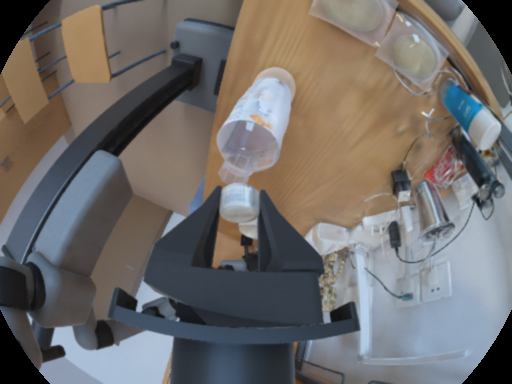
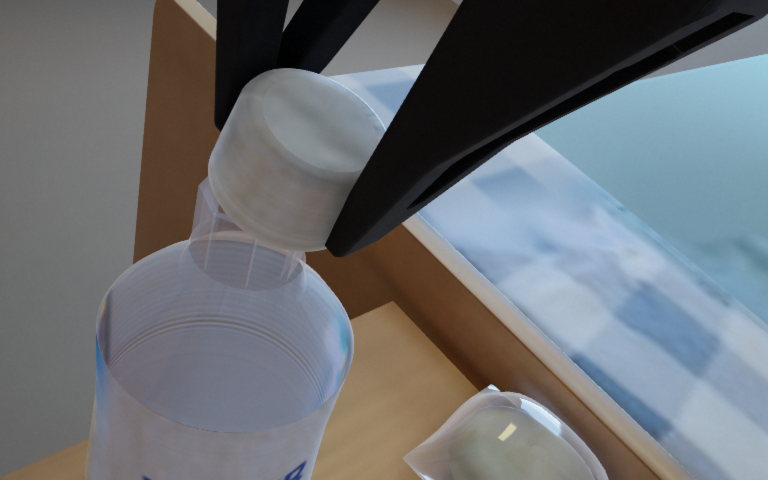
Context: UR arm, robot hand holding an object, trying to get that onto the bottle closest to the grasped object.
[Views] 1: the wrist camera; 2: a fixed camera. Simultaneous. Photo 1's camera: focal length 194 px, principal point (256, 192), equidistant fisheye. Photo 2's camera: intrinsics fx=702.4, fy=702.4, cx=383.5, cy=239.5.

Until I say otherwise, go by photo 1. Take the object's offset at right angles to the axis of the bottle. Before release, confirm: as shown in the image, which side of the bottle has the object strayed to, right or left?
Right
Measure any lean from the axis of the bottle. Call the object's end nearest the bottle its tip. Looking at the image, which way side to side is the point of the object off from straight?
Left
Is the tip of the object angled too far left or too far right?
Too far left
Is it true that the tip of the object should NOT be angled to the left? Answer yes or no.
yes
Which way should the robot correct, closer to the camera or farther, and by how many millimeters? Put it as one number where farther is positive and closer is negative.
-3.0 mm
